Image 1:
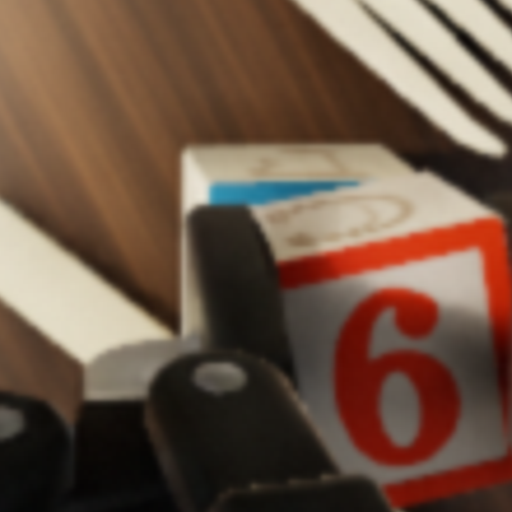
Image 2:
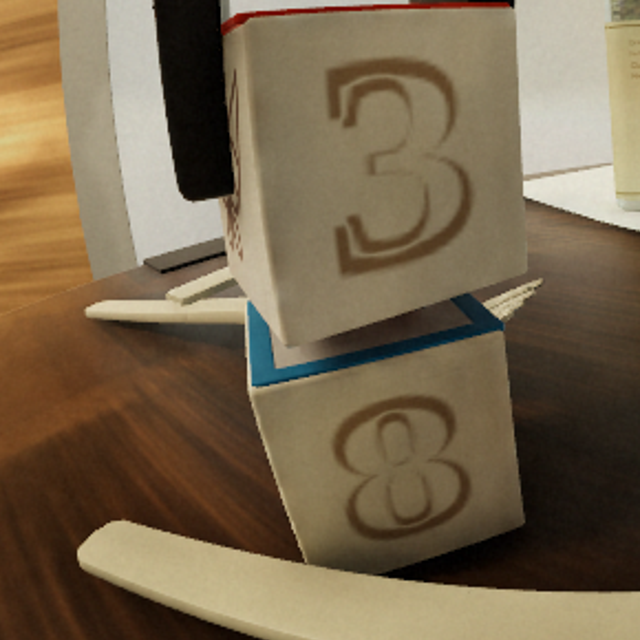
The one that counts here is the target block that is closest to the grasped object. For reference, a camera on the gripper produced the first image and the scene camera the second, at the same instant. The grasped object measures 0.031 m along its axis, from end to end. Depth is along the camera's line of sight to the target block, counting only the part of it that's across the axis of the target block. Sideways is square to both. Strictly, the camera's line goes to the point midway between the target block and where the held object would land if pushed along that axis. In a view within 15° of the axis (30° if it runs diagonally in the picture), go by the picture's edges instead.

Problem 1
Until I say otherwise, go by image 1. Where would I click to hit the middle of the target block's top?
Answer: [319, 292]

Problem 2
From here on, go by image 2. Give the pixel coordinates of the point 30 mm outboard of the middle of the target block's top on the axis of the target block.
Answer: [323, 64]

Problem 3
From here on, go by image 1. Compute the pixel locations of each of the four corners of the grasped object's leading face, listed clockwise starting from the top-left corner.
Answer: [200, 216], [430, 168], [465, 394], [245, 442]

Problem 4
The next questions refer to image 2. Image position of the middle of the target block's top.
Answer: [357, 311]

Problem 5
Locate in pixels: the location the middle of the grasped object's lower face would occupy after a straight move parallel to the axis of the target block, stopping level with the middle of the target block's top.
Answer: [370, 311]

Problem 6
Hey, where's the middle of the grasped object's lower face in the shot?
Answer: [364, 276]

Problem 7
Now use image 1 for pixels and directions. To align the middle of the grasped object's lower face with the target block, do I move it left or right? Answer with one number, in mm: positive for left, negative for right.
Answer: 1.5

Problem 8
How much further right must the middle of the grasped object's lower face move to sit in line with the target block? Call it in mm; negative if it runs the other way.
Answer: -1.5

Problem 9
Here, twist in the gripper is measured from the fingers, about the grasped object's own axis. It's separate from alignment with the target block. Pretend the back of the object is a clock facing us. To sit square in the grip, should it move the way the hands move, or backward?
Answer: It should move the way the hands move, 10°.

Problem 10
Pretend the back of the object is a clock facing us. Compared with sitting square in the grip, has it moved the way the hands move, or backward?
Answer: It has moved backward, 10°.

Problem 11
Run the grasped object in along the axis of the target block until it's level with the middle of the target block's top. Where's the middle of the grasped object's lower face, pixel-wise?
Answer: [330, 299]

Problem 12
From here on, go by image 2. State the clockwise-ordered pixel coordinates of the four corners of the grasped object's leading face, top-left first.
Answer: [230, 275], [414, 228], [531, 274], [286, 353]

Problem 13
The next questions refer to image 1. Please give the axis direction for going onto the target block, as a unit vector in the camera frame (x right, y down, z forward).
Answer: [-0.05, -0.19, 0.98]

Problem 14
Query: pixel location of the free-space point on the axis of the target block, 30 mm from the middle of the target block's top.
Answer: [365, 354]

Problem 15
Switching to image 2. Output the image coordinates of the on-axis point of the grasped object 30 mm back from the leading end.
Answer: [333, 23]

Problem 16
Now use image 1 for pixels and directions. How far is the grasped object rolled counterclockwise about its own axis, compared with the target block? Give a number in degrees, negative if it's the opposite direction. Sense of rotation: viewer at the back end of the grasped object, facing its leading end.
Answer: 11

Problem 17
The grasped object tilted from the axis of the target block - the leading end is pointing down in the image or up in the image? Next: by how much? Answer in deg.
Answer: up, 1°

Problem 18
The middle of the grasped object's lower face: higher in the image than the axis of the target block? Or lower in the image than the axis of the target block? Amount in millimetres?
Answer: lower, 1.0 mm

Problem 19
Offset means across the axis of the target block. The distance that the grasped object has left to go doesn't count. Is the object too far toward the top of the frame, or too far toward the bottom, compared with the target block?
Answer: Too far toward the bottom

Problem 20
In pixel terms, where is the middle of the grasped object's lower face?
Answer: [337, 307]

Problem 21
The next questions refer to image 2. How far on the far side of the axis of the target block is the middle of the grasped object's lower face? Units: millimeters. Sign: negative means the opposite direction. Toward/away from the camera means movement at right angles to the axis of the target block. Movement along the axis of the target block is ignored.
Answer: -0.8

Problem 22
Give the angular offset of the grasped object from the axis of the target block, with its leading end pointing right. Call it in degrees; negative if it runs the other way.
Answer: 0
